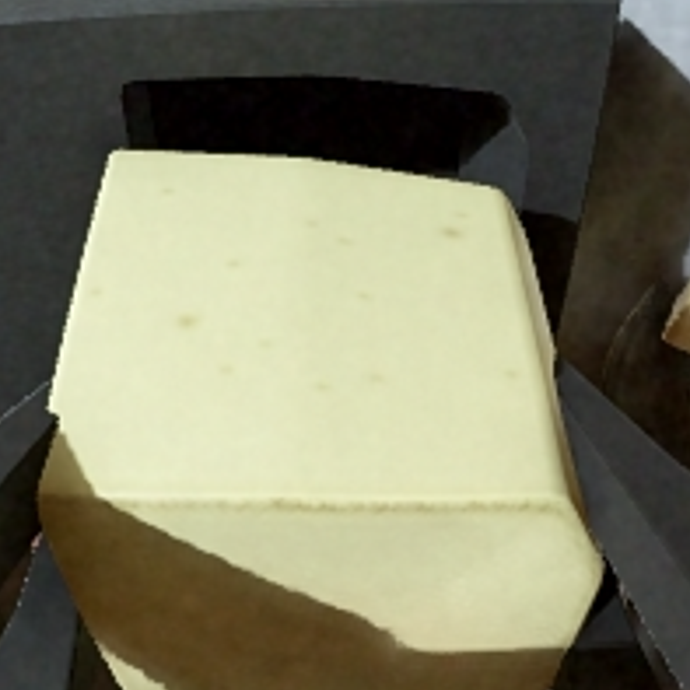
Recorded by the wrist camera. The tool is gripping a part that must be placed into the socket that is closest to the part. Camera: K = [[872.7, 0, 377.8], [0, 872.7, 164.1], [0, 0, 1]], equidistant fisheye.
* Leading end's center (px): (324, 290)
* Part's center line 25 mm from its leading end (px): (319, 405)
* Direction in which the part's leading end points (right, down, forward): [-0.02, -0.50, 0.87]
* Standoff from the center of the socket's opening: 9.5 mm
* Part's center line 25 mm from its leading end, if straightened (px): (349, 406)
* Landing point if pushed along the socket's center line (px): (316, 254)

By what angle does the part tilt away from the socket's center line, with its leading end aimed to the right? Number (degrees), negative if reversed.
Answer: 9

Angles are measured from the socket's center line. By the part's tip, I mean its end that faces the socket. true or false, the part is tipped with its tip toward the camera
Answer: false

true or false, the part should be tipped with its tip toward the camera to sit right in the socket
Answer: true

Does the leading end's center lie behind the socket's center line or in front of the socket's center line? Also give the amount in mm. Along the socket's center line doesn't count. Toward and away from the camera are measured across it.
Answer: Behind, 6.9 mm
